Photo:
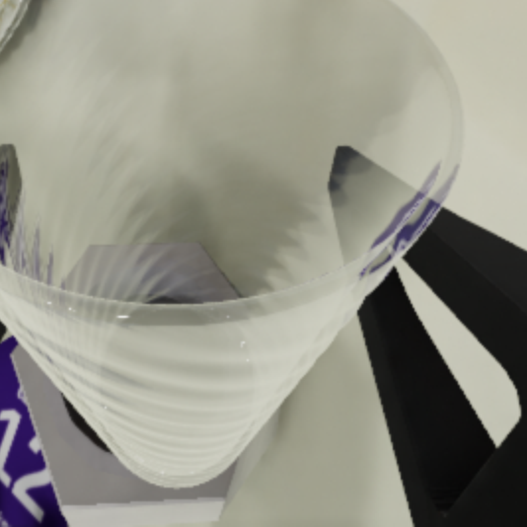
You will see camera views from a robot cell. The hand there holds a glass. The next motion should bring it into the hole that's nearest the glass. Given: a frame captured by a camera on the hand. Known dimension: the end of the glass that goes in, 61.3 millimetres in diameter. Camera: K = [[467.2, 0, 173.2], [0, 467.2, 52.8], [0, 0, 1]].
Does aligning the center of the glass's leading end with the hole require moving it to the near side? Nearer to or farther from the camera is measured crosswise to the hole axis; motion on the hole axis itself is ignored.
No
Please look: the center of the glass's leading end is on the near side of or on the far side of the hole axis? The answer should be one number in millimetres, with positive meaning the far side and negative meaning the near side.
-13.3
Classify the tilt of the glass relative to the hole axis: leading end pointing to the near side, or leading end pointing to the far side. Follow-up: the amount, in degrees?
Far side, 1°
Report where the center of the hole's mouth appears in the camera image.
(144, 348)
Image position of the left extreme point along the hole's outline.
(58, 350)
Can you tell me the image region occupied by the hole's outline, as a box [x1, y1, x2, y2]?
[57, 266, 228, 458]
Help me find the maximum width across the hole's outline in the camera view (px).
192 px
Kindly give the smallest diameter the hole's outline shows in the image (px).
171 px
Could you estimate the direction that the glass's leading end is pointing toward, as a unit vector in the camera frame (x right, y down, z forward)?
[0.01, 0.79, 0.61]
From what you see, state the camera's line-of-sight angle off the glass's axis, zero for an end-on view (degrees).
17°
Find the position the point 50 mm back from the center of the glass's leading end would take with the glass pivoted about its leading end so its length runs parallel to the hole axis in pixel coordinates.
(180, 314)
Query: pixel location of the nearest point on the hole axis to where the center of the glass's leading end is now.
(143, 340)
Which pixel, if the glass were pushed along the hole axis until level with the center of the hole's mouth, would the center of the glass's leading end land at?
(176, 387)
